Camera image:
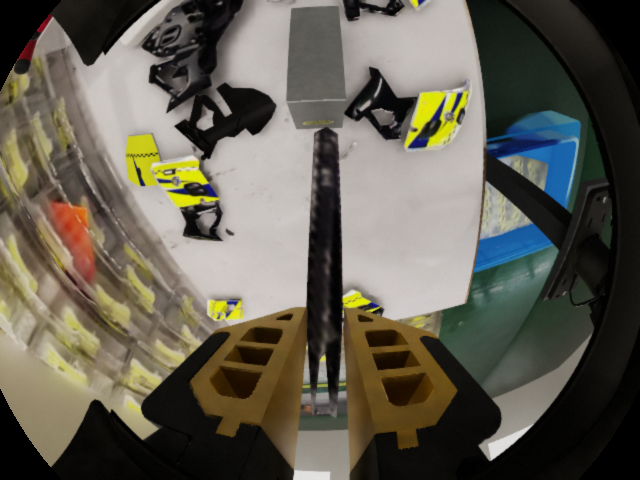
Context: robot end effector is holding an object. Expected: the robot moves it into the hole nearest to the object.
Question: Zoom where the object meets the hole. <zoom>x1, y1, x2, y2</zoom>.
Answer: <zoom>250, 90, 380, 220</zoom>
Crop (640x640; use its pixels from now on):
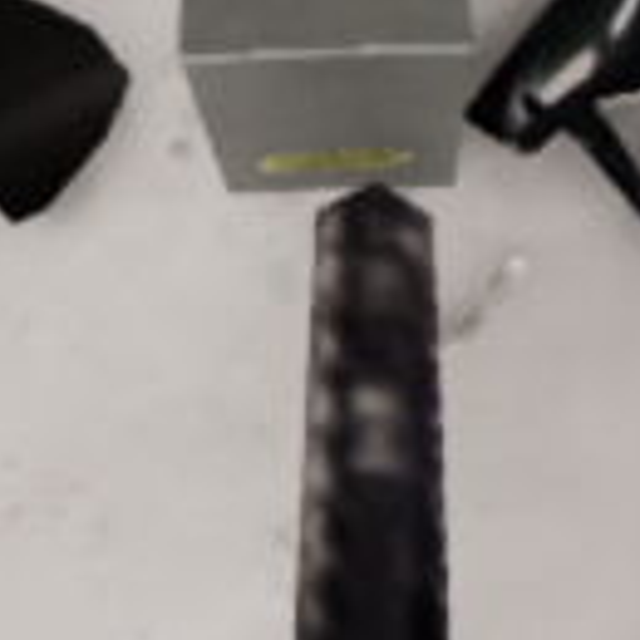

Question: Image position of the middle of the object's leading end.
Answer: (370, 183)

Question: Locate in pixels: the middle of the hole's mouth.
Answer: (335, 159)

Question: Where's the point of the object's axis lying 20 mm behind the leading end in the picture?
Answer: (371, 360)

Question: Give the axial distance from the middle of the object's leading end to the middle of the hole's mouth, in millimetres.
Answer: 3.9

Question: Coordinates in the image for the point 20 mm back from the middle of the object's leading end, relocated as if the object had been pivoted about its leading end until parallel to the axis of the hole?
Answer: (374, 375)

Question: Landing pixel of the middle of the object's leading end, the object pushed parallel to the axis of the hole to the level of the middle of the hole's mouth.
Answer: (369, 148)

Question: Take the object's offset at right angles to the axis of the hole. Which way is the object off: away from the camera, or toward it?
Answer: toward

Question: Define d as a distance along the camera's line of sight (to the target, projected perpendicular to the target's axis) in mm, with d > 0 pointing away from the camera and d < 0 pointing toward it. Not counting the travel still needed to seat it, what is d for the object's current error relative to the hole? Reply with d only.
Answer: -2.6

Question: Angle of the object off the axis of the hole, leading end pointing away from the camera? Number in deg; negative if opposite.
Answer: 12
